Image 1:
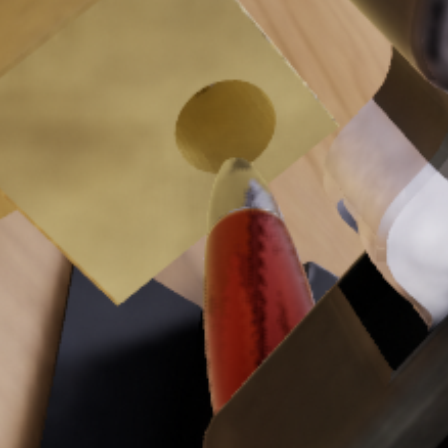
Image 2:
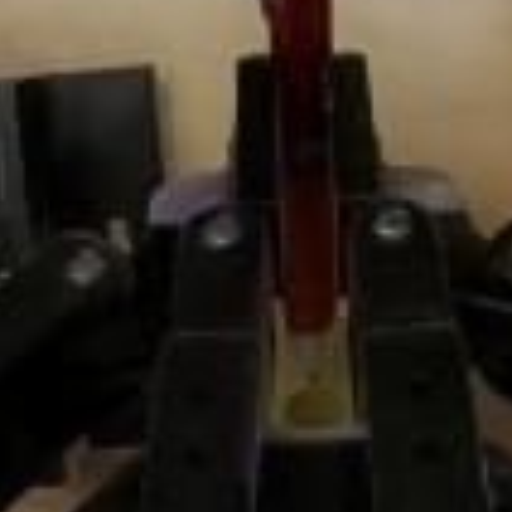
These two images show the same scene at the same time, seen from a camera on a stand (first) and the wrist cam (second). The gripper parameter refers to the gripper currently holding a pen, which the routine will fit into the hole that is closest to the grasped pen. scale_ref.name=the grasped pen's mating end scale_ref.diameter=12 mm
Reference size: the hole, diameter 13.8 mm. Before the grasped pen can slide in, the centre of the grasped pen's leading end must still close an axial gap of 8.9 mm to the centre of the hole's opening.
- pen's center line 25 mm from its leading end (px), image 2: (309, 278)
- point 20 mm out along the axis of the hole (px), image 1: (270, 193)
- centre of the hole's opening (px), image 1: (226, 127)
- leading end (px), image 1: (235, 167)
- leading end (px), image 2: (312, 380)
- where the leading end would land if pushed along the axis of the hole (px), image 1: (216, 139)
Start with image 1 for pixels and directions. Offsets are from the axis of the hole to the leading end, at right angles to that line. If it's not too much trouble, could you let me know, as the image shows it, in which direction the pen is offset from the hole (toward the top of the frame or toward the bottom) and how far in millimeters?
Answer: Toward the bottom of the frame, 1.5 mm
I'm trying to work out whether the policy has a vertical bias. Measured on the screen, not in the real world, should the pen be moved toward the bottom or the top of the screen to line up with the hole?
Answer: Top
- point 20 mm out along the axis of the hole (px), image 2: (311, 354)
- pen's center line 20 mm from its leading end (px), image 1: (251, 265)
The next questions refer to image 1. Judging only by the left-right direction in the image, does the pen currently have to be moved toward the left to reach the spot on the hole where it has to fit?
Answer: No
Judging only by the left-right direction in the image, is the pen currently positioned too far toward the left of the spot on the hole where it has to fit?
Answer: Yes
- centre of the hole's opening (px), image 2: (315, 413)
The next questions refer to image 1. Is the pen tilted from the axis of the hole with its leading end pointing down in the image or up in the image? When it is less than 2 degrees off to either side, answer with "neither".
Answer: up
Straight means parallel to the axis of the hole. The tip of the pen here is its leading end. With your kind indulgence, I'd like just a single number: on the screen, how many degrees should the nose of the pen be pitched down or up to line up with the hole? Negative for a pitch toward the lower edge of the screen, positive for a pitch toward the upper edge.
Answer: -8°
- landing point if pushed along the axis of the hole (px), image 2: (314, 405)
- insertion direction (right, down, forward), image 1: [-0.44, -0.38, 0.82]
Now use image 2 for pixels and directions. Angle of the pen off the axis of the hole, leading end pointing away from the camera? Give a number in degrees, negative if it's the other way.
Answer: -14
